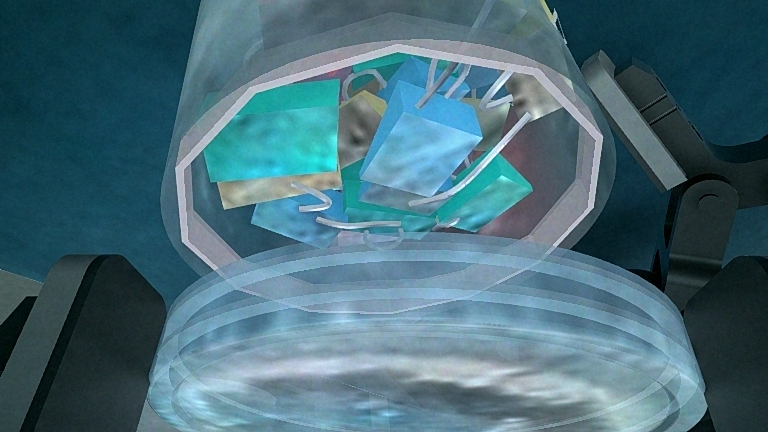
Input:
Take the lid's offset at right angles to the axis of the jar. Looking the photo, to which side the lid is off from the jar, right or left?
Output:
Right

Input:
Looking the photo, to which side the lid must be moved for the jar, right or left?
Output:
Left

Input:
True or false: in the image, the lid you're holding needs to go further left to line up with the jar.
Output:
True

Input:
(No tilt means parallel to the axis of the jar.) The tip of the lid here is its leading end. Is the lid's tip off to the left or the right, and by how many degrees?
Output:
The right, 8°

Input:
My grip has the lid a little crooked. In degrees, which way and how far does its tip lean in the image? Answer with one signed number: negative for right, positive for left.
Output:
-8°

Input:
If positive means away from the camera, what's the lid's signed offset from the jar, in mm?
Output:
+11.8 mm
